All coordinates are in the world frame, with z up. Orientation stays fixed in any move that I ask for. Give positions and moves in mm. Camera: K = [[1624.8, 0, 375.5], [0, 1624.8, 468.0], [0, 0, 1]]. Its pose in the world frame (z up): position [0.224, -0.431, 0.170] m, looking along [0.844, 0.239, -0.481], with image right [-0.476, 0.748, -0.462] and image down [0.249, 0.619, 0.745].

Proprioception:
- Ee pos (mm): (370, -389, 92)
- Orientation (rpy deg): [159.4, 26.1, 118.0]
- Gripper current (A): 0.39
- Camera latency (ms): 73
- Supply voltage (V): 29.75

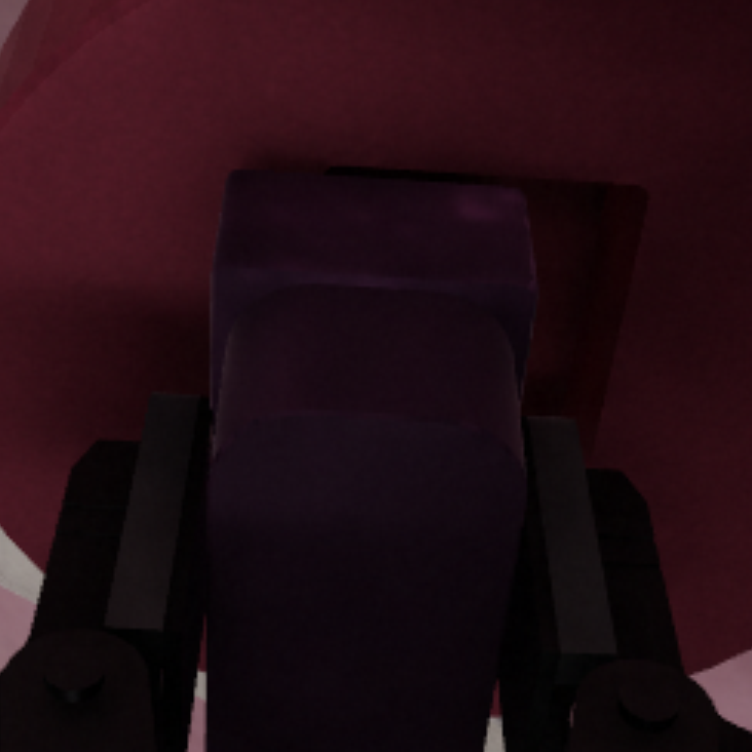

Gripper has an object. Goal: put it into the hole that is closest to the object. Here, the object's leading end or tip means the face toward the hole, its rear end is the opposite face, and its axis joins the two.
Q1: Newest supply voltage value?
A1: 29.75 V

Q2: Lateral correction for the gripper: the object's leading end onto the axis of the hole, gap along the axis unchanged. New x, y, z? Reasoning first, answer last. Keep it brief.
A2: Now at (370, -389, 92)
Move by (-3, 11, -4)
x: 370 - 3 = 367
y: -389 + 11 = -378
z: 92 - 4 = 88
Answer: (367, -378, 88)

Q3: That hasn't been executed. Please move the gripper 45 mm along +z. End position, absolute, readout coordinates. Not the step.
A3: (370, -389, 137)
